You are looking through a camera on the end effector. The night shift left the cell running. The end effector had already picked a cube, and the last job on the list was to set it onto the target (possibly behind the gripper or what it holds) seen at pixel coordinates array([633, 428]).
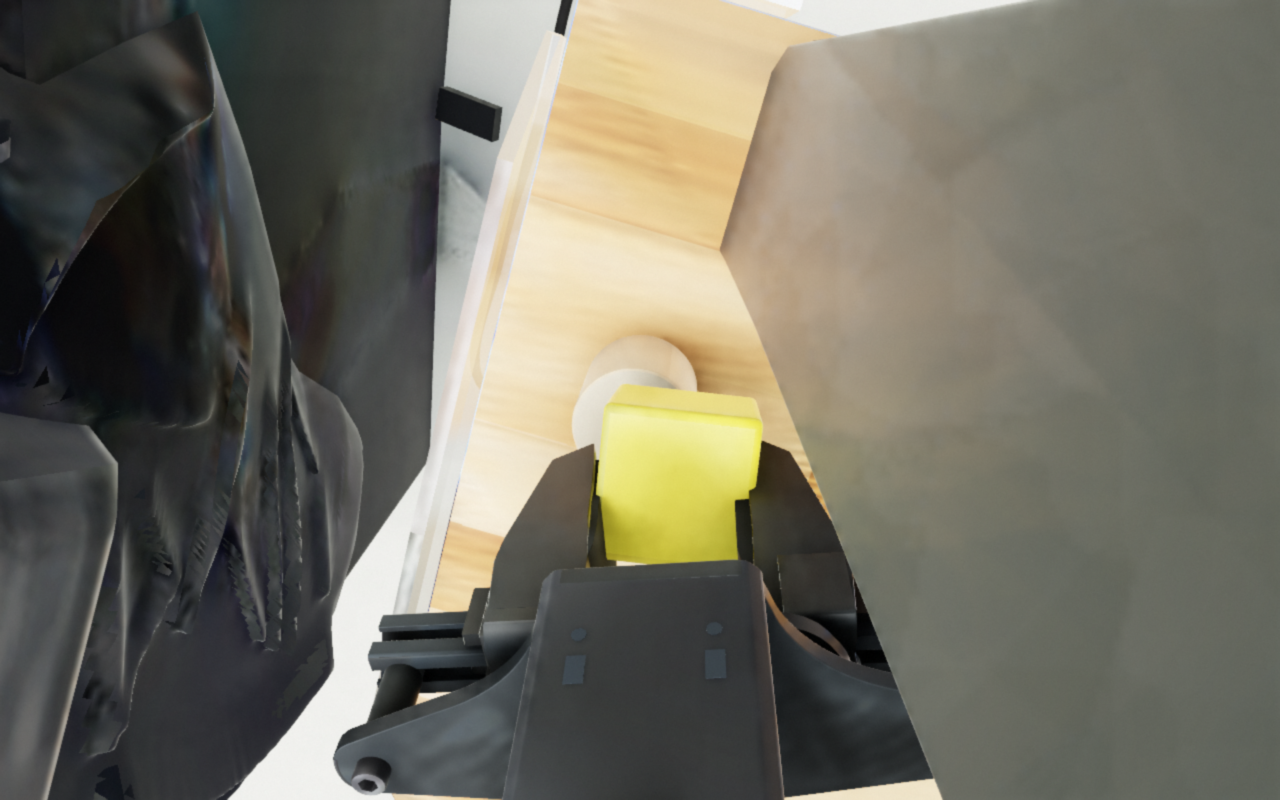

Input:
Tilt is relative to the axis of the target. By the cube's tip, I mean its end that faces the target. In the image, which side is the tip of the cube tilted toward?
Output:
Right

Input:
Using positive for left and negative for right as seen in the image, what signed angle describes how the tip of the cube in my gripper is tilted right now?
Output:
-2°

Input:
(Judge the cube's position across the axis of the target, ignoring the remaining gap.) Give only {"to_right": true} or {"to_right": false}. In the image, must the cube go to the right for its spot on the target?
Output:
{"to_right": false}

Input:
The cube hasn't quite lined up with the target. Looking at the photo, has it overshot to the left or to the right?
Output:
It has overshot to the right.

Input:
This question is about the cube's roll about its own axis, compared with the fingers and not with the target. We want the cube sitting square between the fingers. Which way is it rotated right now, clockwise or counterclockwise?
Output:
Right now it's rotated clockwise, by 10°.

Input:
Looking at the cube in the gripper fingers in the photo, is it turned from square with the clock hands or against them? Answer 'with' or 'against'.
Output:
with

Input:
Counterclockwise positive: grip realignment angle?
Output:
+10°

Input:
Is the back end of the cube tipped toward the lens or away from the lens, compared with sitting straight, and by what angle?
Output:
Toward the lens, 10°

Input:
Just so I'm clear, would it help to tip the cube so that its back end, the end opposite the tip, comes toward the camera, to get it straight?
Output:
No
